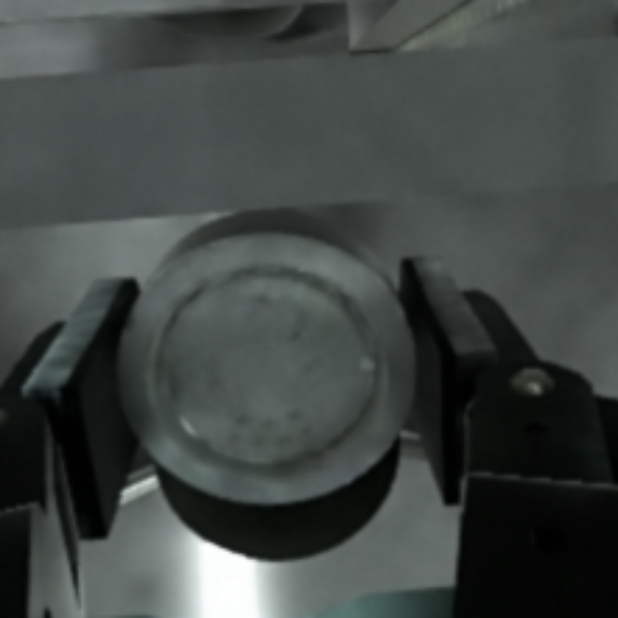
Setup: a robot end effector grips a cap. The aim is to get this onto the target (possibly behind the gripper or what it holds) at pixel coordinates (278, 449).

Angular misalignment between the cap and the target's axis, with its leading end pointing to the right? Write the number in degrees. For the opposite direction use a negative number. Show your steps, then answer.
Leading end at (271, 338)
10 mm back along its center line: (269, 368)
If it were straight, that would be at (270, 359)
The difference has a component of 1.1 px to the left
At about 7.25 px/mm, that's 1.1 / 7.25 = 0.2 mm
Its back end leans asin(0.2 / 10) = 1° that way, so its leading end points to the right
So: 1
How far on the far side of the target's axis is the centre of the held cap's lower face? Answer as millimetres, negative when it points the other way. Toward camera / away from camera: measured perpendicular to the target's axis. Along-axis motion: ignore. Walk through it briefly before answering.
Leading end at (271, 338), target at (278, 449)
Gap along the axis ≈ 5.3 mm
Pushed straight on, it lands at (271, 329)
Its miss has a component of 120.5 px nearer to the camera
Scale that way ≈ 5.91 px/mm
Offset = 120.5 / 5.91 = 20.4 mm
So: -20.4
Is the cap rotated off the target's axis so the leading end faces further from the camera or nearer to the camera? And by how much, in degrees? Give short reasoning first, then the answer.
If it were straight, the cap would be seen about 16° from end-on
It's seen about 25° from end-on
Its back end leans 25 - 16 = 9° further from the camera, so its leading end points nearer to the camera
So: nearer, 9°
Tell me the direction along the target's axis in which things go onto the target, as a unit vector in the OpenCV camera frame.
[-0.07, -0.18, 0.98]
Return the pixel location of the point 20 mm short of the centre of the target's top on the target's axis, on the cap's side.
(278, 512)
